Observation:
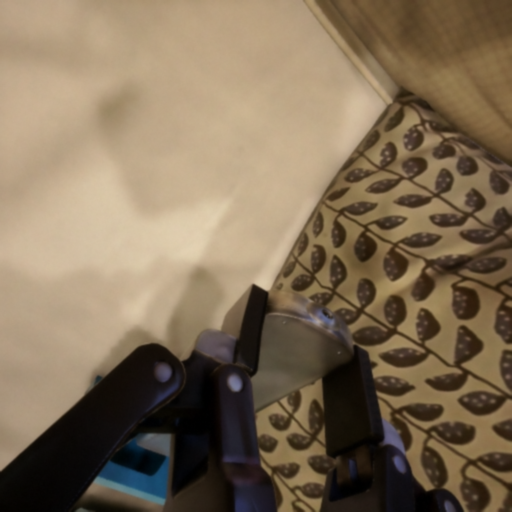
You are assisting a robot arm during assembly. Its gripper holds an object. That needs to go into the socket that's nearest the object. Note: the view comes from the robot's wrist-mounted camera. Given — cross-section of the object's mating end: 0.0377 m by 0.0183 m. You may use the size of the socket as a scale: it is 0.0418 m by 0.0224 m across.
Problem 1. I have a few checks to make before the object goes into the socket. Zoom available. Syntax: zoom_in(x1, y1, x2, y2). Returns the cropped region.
zoom_in(70, 352, 230, 512)
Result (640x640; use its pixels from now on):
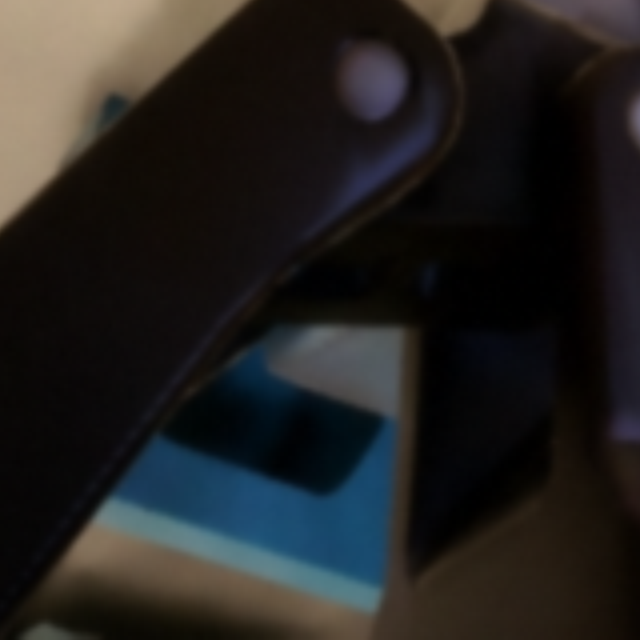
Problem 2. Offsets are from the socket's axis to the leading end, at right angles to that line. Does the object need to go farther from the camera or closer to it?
Closer to the camera, by 9.2 mm.
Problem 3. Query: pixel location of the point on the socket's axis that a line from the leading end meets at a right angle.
(281, 388)
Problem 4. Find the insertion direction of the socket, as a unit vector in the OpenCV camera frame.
[-0.69, 0.39, 0.61]
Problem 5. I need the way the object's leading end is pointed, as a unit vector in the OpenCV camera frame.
[-0.56, 0.60, 0.57]
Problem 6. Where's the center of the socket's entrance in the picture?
(275, 389)
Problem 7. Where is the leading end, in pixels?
(335, 364)
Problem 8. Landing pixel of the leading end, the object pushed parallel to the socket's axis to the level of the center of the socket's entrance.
(329, 364)
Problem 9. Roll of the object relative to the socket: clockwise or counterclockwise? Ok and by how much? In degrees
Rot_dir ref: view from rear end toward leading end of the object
2° clockwise
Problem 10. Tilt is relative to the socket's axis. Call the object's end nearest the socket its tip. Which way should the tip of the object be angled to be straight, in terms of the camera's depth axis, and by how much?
Toward the camera, 8°
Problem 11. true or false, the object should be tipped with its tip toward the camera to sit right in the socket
true
